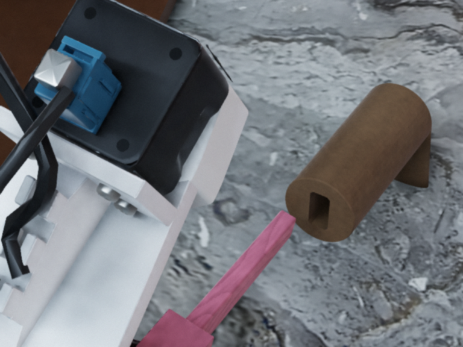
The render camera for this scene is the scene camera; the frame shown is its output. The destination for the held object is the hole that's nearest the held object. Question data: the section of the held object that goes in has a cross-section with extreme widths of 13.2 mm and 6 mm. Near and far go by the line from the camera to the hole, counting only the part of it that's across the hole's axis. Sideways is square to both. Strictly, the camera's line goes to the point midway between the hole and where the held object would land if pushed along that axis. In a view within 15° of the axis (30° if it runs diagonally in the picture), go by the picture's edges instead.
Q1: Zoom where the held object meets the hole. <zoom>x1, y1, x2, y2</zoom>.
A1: <zoom>200, 160, 370, 330</zoom>
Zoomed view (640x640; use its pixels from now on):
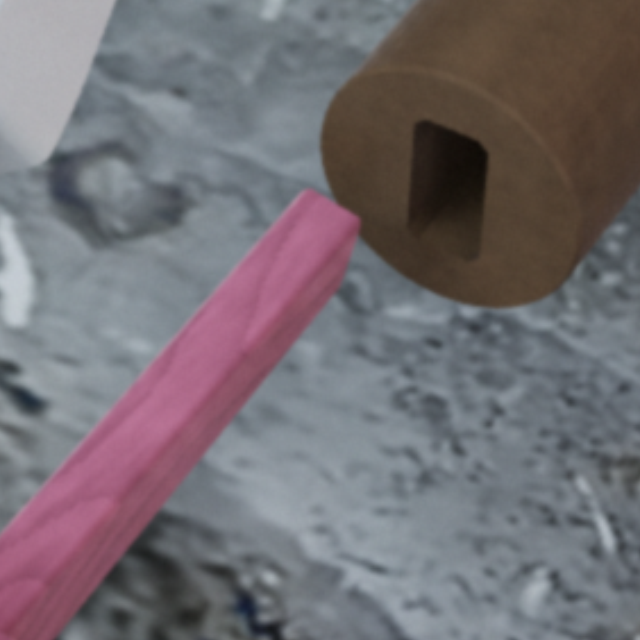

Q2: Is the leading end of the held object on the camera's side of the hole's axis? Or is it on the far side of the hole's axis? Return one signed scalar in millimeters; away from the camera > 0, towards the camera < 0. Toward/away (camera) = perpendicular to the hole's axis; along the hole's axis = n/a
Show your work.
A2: Leading end at (326, 233), hole at (447, 191)
Gap along the axis ≈ 8.6 mm
Pushed straight in, it lands at (374, 174)
Its miss has a component of 33.4 px away from the camera
Scale that way ≈ 7.57 px/mm
Offset = 33.4 / 7.57 = 4.4 mm
Final answer: 4.4

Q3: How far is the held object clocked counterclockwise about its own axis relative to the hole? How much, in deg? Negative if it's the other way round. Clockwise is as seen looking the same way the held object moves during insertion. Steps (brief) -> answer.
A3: Across its leading end, its midline runs from (296, 215) to (355, 250)
Matched to the hole, that would run from (295, 220) to (356, 245)
So it's rolled about 12° clockwise
Final answer: -12

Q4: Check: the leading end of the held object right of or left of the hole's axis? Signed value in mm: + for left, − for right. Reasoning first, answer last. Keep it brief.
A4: Leading end at (326, 233), hole at (447, 191)
Gap along the axis ≈ 8.6 mm
Pushed straight in, it lands at (374, 174)
Its miss has a component of 66.1 px left
Scale that way ≈ 11.54 px/mm
Offset = 66.1 / 11.54 = 5.7 mm
Final answer: 5.7

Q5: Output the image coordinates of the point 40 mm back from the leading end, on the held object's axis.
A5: (82, 521)

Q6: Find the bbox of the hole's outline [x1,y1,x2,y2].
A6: [406, 114, 489, 266]

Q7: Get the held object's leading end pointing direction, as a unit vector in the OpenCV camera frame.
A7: [0.52, -0.56, 0.64]

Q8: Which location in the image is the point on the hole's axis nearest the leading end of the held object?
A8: (398, 250)

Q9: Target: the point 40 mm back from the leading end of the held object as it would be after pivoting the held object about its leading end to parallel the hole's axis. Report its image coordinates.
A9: (83, 522)

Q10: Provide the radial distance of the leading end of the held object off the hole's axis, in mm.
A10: 7.2 mm
